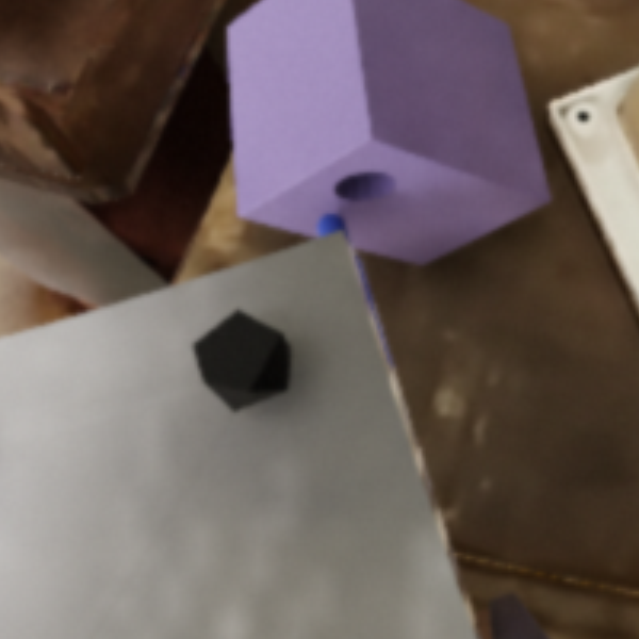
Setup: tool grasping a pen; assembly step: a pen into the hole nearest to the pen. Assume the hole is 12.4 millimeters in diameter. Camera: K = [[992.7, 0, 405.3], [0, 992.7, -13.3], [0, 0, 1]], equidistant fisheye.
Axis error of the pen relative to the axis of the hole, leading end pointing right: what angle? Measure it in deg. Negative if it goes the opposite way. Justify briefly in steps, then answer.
Leading end at (329, 220)
10 mm back along its center line: (340, 258)
If it were straight, that would be at (334, 264)
The difference has a component of 6.4 px right
At about 4.99 px/mm, that's 6.4 / 4.99 = 1.3 mm
Its tail end leans asin(1.3 / 10) = 7° that way, so its leading end points left
Answer: -7

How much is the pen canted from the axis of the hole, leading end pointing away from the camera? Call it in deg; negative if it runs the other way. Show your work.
Leading end at (329, 220)
10 mm back along its center line: (340, 258)
If it were straight, that would be at (334, 264)
The difference has a component of 3.9 px toward the camera
At about 1.84 px/mm, that's 3.9 / 1.84 = 2.1 mm
Its tail end leans asin(2.1 / 10) = 12° that way, so its leading end points away from the camera
Answer: 12

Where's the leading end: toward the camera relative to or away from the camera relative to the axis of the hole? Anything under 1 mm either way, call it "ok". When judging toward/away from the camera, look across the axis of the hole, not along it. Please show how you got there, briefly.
Leading end at (329, 220), hole at (365, 186)
Gap along the axis ≈ 1.8 mm
Pushed straight in, it lands at (328, 212)
Its miss has a component of 21.0 px away from the camera
Scale that way ≈ 2.1 px/mm
Offset = 21.0 / 2.1 = 10.0 mm
Answer: Away
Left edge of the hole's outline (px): (333, 190)
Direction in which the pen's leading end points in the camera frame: [-0.27, -0.62, 0.74]
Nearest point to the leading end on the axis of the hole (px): (366, 194)
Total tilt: 14°
